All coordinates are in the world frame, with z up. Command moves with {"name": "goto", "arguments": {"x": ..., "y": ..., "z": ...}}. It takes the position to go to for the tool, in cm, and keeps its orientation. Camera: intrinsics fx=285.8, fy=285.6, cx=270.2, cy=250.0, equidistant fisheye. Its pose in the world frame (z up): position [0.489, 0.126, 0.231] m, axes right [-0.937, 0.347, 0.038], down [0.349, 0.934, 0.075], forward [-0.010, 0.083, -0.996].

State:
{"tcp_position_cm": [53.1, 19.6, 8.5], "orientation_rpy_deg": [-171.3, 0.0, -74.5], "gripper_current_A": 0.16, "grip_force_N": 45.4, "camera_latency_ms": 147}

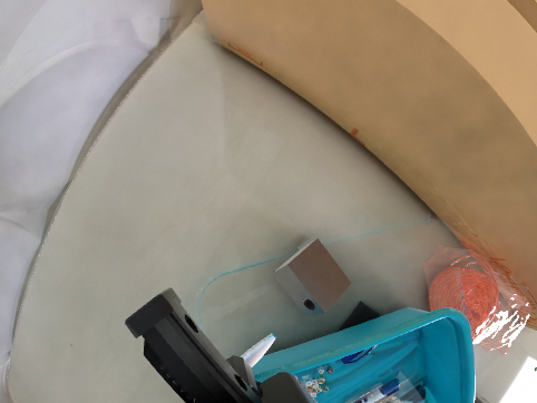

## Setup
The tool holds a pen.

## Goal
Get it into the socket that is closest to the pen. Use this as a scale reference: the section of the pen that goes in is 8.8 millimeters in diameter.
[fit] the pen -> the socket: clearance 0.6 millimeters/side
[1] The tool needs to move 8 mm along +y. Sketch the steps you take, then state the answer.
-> Now at [53.1, 19.6, 8.5]
Move by [0.0, 0.8, 0.0]
x: 53.1 + 0.0 = 53.1
y: 19.6 + 0.8 = 20.4
z: 8.5 + 0.0 = 8.5
Answer: {"name": "goto", "arguments": {"x": 53.1, "y": 20.4, "z": 8.5}}

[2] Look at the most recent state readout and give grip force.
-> 45.4 N
